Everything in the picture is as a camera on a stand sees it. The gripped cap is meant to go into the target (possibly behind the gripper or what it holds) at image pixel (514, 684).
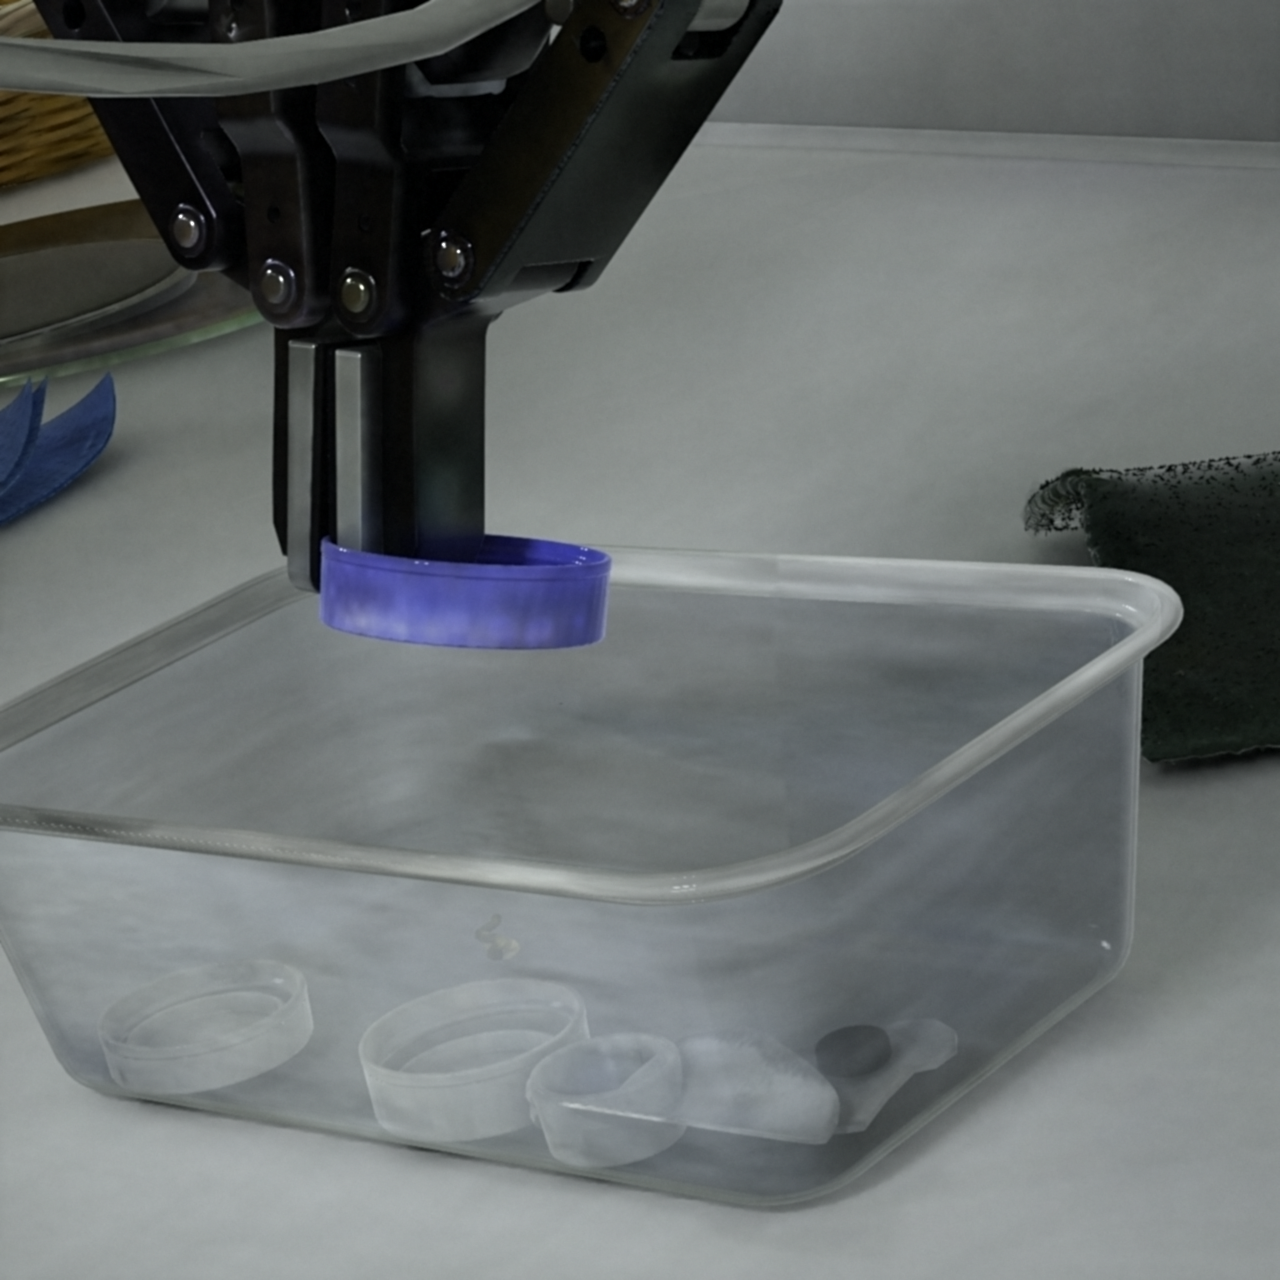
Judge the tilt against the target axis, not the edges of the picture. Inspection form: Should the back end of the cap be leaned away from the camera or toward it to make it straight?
The back end should be leaned 9° toward the camera.

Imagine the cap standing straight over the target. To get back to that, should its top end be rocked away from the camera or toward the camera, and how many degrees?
Toward the camera, 9 degrees.

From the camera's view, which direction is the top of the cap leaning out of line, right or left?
Right

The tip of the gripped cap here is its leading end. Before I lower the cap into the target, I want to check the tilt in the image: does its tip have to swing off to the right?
Yes

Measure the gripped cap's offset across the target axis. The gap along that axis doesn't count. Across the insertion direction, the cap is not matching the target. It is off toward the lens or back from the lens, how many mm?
Toward the lens, 3 mm.

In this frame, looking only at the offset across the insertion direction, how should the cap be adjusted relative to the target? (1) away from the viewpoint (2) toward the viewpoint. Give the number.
1

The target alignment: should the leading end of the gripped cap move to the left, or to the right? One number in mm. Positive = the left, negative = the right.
-6

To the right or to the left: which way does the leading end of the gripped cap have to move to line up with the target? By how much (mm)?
6 mm right

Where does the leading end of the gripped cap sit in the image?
[462, 629]

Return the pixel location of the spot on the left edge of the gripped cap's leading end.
[319, 620]

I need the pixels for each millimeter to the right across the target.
7.1

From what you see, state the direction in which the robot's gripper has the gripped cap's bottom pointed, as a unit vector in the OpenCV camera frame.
[-0.07, 0.99, 0.13]

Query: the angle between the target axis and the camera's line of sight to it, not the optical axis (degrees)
72

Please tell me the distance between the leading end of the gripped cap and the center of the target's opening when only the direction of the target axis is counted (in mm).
10

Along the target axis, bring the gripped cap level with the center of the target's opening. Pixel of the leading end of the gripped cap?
[477, 699]
